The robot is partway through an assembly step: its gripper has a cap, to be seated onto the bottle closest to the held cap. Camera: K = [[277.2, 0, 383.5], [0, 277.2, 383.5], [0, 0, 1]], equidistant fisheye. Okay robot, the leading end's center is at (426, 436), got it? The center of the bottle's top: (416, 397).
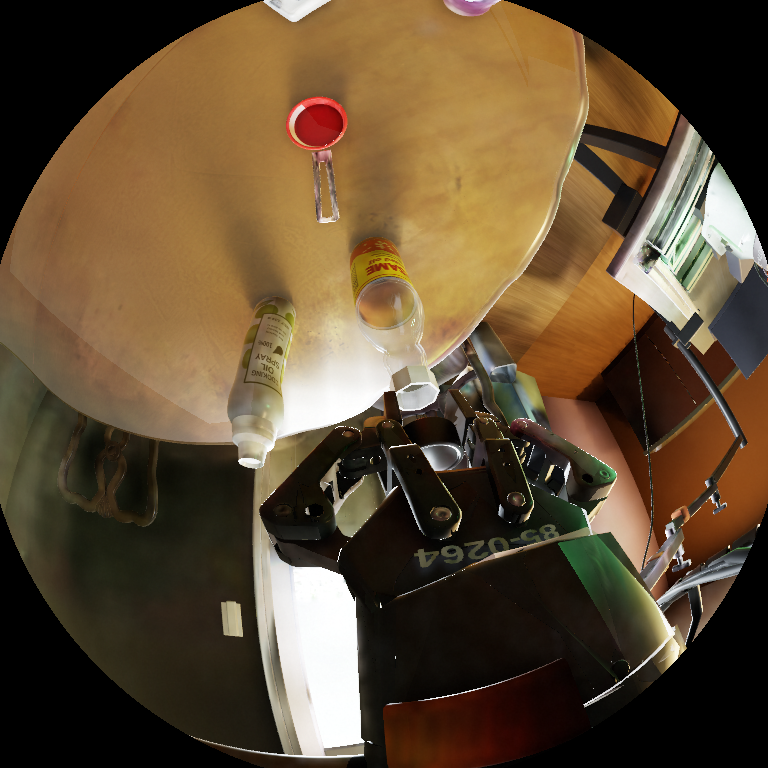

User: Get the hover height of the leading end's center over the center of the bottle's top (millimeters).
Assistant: 28

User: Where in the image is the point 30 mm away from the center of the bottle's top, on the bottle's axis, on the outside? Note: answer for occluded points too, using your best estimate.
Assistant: (427, 439)

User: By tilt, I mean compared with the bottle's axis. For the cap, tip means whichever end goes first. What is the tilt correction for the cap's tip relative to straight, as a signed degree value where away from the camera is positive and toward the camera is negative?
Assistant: -9°

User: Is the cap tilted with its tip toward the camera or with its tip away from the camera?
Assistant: It's tilted 9° with its tip away from the camera.

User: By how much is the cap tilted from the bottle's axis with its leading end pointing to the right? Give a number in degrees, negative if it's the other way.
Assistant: 2

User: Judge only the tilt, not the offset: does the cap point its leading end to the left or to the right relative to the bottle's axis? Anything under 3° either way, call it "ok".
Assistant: ok

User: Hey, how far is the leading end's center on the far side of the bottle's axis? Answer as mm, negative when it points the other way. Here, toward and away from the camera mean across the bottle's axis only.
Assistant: -1

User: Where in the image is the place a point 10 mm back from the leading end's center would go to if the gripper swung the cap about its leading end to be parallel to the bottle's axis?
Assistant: (430, 452)

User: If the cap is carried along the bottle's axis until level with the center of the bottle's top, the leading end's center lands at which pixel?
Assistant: (415, 396)
